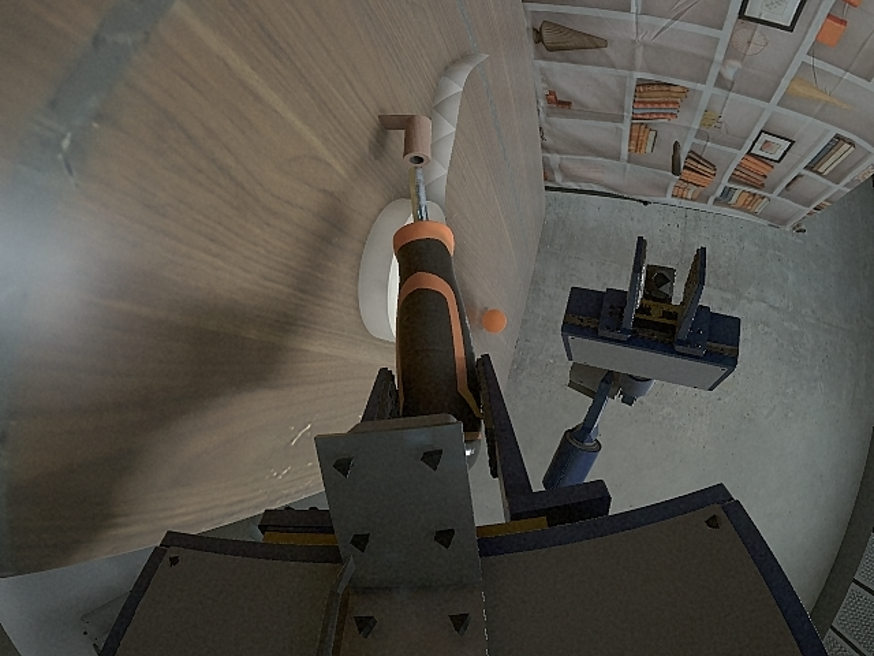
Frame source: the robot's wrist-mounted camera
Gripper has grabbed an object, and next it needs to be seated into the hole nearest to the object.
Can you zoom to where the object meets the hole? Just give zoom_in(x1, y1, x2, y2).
zoom_in(350, 100, 490, 240)
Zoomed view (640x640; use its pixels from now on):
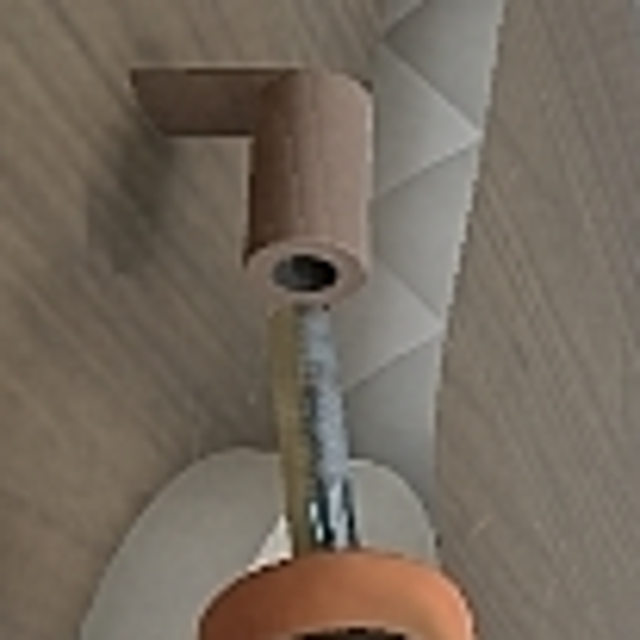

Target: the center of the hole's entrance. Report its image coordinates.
(305, 274)

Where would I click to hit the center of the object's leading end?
(300, 322)

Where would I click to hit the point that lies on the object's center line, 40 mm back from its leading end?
(325, 560)

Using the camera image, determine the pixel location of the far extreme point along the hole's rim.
(304, 291)

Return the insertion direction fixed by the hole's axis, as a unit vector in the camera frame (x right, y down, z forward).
[0.01, -0.99, 0.16]

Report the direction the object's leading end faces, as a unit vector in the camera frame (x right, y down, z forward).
[-0.11, -0.93, 0.35]

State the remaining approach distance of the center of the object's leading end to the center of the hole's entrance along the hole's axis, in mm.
12.2 mm

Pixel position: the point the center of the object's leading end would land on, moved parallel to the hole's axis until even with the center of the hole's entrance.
(302, 248)

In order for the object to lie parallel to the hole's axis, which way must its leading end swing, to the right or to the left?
Right

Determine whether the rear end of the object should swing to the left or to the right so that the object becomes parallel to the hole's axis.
Left

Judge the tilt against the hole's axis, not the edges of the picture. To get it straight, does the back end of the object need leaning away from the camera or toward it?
Away from the camera

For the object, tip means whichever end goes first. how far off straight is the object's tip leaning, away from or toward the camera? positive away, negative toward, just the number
+12°

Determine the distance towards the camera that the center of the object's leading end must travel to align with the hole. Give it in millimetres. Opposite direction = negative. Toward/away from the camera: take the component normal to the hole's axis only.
-6.5
